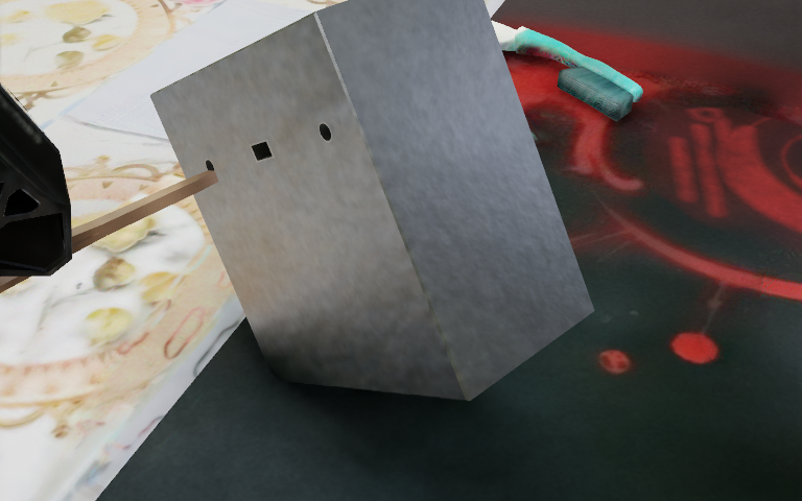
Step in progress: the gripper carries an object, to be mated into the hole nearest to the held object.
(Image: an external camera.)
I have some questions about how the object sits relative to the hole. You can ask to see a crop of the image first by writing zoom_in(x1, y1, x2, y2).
zoom_in(80, 20, 350, 290)
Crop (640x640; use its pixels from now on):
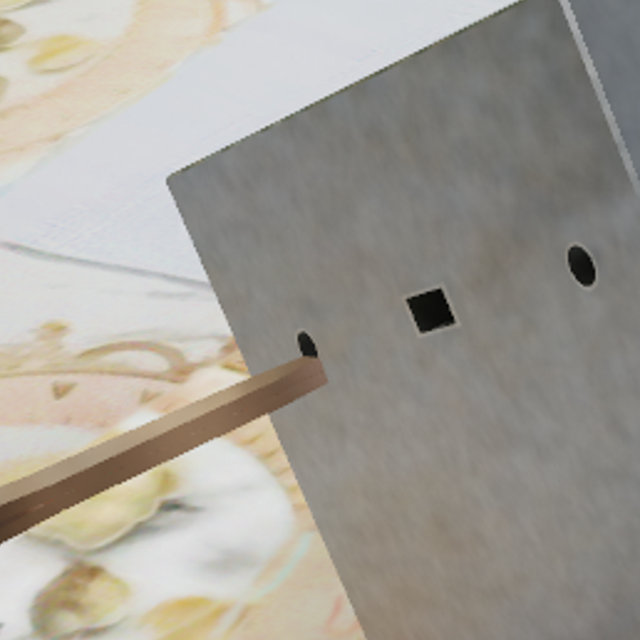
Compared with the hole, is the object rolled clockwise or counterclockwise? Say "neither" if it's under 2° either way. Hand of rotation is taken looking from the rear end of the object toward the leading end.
clockwise
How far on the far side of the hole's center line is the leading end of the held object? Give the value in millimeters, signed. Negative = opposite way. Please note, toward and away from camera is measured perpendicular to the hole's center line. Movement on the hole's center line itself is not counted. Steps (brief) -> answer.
Leading end at (315,369), hole at (430,311)
Gap along the axis ≈ 13.1 mm
Pushed straight in, it lands at (431,319)
Its miss has a component of 2.6 px away from the camera
Scale that way ≈ 5.18 px/mm
Offset = 2.6 / 5.18 = 0.5 mm
Final answer: 0.5
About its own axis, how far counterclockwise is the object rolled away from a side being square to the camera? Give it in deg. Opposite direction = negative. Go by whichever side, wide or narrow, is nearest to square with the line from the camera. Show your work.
Across its leading end, its midline runs from (311,357) to (320,381)
Square to the camera, that would run from (309,357) to (321,381)
So it's rolled about 14° clockwise
Final answer: -14
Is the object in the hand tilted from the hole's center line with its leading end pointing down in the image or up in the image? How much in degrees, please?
up, 1°
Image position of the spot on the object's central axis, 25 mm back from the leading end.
(71,481)
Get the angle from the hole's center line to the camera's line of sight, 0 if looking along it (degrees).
61°
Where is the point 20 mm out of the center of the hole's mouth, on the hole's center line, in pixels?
(250,389)
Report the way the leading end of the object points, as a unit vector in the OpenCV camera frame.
[0.73, -0.43, 0.54]
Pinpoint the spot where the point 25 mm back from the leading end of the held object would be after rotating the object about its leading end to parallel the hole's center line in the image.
(70,475)
